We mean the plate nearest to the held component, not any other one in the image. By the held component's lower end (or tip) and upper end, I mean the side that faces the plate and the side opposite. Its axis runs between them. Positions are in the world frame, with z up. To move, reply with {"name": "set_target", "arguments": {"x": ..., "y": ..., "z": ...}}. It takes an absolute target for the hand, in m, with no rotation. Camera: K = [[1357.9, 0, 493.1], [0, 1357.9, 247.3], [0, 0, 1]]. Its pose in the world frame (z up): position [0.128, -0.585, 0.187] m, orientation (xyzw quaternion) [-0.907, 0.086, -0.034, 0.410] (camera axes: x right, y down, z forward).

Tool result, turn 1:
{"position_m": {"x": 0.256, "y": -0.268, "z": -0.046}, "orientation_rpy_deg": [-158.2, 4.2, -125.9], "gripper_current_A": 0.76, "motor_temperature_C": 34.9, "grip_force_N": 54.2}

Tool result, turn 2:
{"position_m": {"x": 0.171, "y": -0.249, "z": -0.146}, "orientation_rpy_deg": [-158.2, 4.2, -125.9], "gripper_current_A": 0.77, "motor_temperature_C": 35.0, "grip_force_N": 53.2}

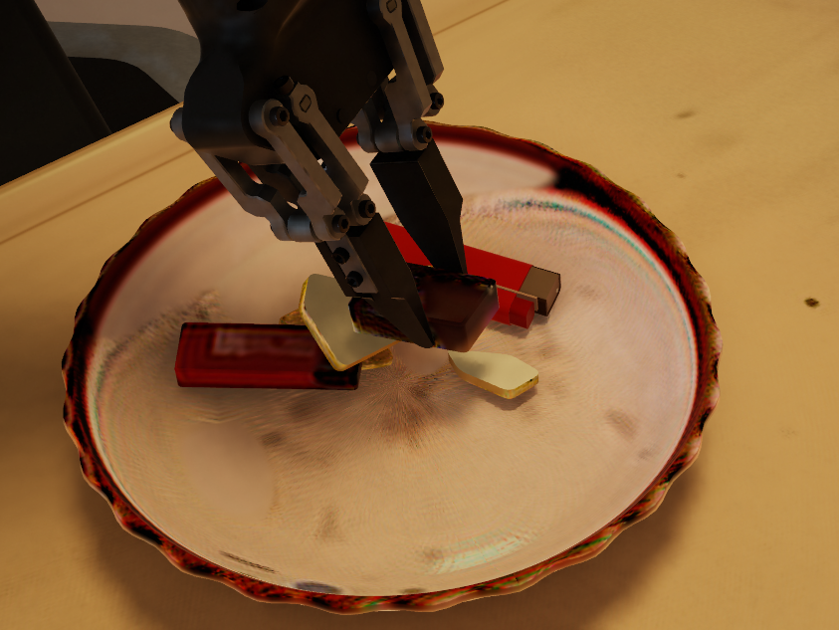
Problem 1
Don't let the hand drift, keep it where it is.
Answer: {"name": "set_target", "arguments": {"x": 0.171, "y": -0.249, "z": -0.146}}

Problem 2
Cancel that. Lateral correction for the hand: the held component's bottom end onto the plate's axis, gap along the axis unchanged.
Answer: {"name": "set_target", "arguments": {"x": 0.161, "y": -0.248, "z": -0.146}}

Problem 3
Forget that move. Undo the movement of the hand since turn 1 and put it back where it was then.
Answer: {"name": "set_target", "arguments": {"x": 0.256, "y": -0.268, "z": -0.046}}
